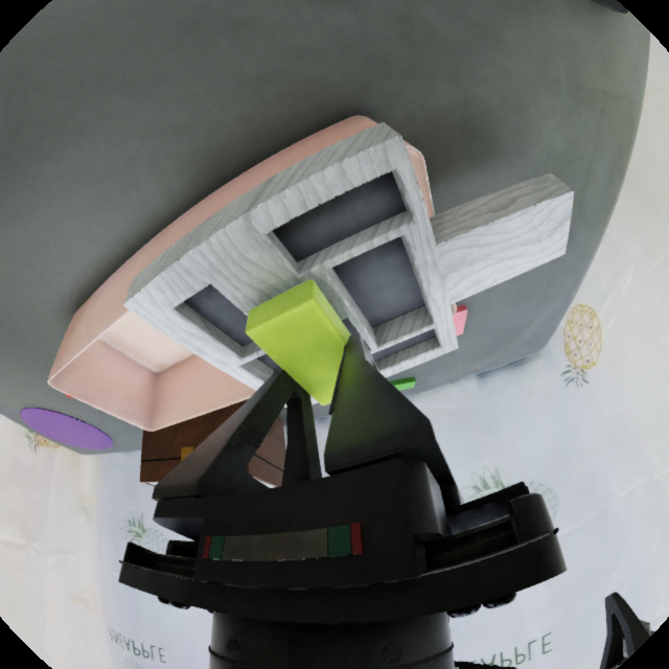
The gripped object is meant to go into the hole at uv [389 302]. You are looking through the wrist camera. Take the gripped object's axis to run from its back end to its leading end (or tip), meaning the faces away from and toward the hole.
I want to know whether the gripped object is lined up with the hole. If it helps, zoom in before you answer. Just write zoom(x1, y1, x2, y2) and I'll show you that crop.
zoom(100, 50, 500, 450)
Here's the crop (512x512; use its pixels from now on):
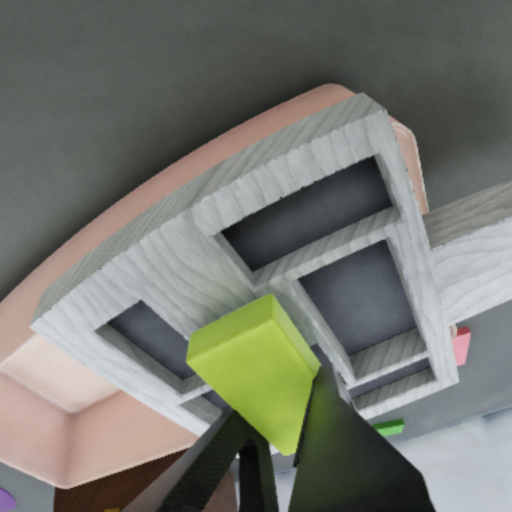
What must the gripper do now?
Swing the gripped object's back end 2° to the right and 9° further from the camera, pivoting on its leading end. Move the gripped object 34 mm to the right and 3 mm nearer to the camera. Then push it straight in.
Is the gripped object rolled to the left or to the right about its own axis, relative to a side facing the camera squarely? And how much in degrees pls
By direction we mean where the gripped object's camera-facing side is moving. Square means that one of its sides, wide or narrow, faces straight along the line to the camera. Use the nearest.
26° left
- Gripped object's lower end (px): [277, 372]
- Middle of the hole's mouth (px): [371, 323]
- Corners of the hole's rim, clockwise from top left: [287, 284], [392, 236], [429, 351], [355, 382]
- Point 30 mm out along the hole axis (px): [399, 398]
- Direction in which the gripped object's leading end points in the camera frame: [-0.09, -0.70, 0.71]
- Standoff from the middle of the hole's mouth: 7 mm
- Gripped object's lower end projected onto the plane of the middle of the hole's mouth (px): [274, 355]
